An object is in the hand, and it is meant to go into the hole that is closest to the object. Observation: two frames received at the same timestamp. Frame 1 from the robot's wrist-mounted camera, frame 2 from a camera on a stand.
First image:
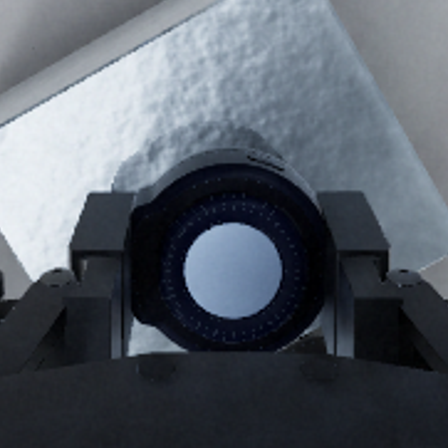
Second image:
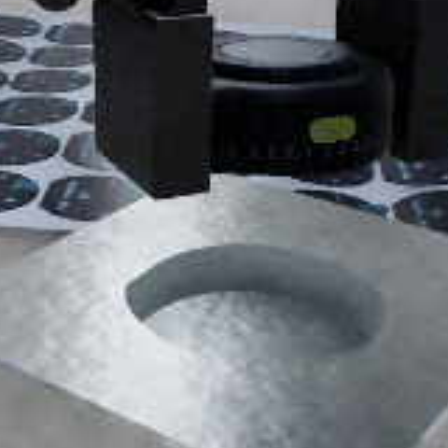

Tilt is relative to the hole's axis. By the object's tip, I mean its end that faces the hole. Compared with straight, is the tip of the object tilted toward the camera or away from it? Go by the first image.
The tip is tilted 3° away from the camera.
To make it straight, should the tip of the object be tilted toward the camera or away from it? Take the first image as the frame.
The tip should be tilted 3° toward the camera.
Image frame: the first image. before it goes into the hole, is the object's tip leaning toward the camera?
no
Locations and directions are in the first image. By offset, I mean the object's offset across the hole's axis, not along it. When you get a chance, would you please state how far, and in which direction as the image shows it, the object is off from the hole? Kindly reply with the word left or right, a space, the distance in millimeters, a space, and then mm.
right 2.9 mm
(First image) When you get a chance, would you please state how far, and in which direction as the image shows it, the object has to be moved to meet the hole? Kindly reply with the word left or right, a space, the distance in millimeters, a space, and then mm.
left 2.9 mm
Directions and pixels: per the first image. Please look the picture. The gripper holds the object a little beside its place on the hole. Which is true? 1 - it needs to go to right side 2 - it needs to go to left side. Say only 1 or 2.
2
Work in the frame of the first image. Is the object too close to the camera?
Yes.
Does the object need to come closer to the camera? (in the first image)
No.
